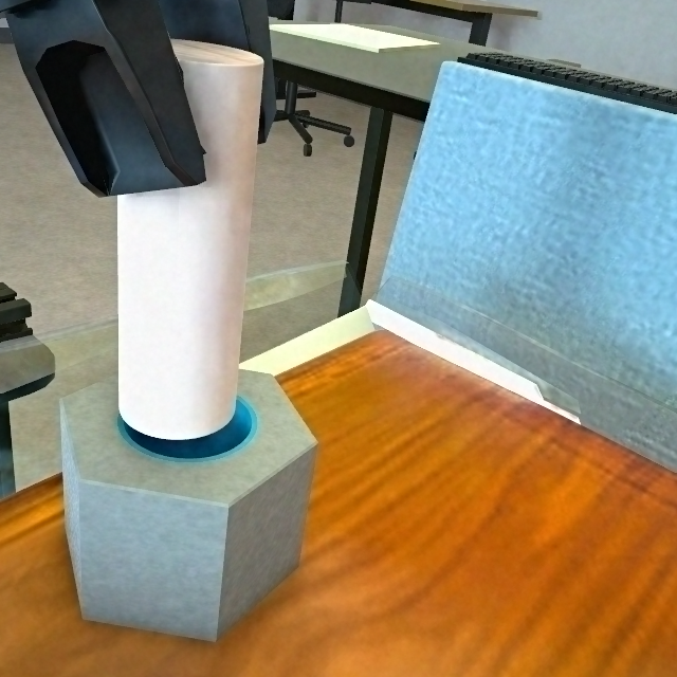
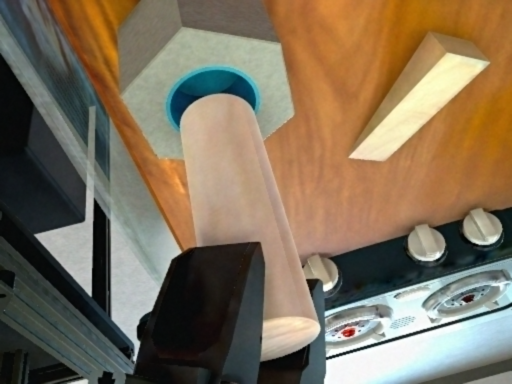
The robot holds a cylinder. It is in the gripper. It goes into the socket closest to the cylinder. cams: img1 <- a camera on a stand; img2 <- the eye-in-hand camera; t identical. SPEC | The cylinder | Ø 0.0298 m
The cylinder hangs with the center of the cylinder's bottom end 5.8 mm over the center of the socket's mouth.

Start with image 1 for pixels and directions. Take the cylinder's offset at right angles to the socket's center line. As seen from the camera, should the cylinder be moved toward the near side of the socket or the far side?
far
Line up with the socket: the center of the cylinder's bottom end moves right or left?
right
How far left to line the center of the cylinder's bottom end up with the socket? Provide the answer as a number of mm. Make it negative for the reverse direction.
-3.0
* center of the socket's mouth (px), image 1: [188, 419]
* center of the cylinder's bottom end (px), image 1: [178, 406]
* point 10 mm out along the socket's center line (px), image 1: [190, 388]
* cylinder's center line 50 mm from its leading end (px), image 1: [185, 226]
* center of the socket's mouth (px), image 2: [213, 106]
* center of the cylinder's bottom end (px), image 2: [217, 123]
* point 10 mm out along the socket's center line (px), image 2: [217, 123]
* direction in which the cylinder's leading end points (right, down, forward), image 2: [-0.20, -0.76, 0.61]
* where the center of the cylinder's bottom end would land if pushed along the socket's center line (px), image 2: [215, 114]
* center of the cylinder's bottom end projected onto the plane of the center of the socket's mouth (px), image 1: [177, 424]
